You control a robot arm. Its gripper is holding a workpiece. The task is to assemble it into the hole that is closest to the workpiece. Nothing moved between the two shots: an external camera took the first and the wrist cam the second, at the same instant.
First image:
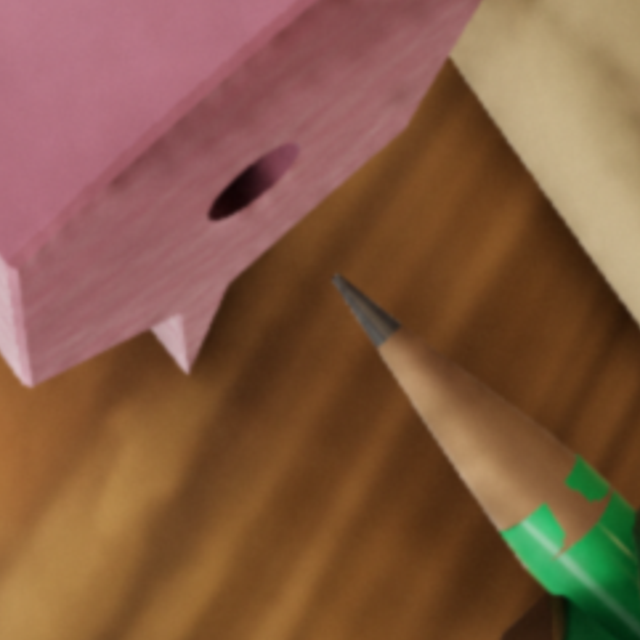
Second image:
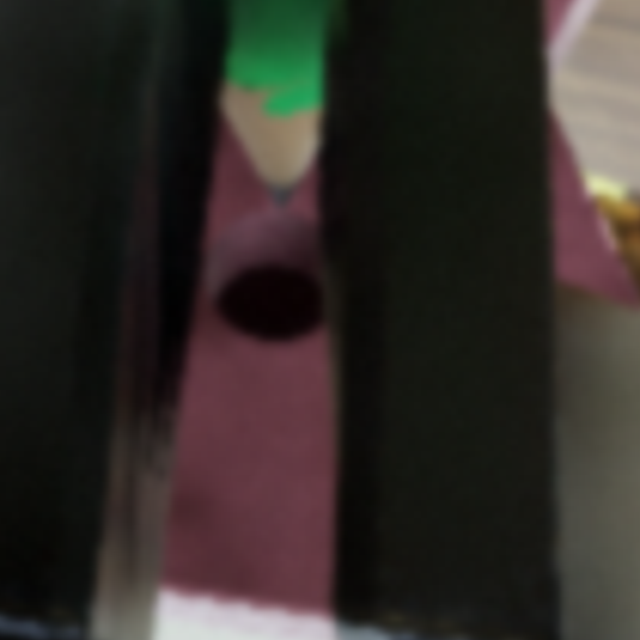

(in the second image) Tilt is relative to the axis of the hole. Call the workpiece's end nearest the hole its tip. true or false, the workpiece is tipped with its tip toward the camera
true
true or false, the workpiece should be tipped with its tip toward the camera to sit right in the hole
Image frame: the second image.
false
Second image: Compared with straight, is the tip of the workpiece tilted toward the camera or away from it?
The tip is tilted 5° toward the camera.
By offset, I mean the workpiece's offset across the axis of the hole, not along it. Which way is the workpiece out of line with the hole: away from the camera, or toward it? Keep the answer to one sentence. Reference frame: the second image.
It is out of line away from the camera.
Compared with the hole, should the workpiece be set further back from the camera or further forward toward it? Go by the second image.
Further forward
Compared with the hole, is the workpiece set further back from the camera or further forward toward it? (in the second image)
Further back
